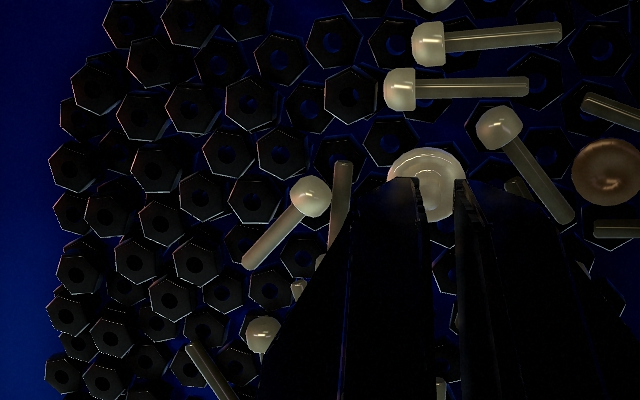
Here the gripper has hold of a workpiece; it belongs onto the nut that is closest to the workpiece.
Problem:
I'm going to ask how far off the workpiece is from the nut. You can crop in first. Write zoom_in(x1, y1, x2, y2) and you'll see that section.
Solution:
zoom_in(340, 110, 480, 250)
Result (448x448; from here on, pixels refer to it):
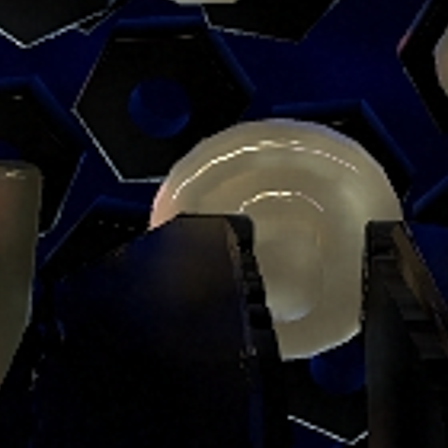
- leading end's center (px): (274, 234)
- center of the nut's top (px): (321, 193)
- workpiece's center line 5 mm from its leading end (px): (281, 283)
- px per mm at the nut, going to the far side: 20.3
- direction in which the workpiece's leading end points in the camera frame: [0.06, -0.46, 0.89]
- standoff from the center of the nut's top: 4.5 mm
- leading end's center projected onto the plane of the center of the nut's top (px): (282, 206)
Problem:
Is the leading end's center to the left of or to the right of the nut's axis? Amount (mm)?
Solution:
1.6 mm left
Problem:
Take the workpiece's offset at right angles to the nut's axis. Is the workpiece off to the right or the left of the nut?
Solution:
It's off to the left.
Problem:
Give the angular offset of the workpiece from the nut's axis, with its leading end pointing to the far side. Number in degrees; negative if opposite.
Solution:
-7
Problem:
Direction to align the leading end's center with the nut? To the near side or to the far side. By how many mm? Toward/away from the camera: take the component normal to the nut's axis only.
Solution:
1.1 mm to the near side
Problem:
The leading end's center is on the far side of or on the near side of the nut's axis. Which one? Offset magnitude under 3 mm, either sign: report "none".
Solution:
none
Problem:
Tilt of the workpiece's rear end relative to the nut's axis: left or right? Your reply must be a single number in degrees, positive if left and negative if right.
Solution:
-10
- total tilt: 12 deg
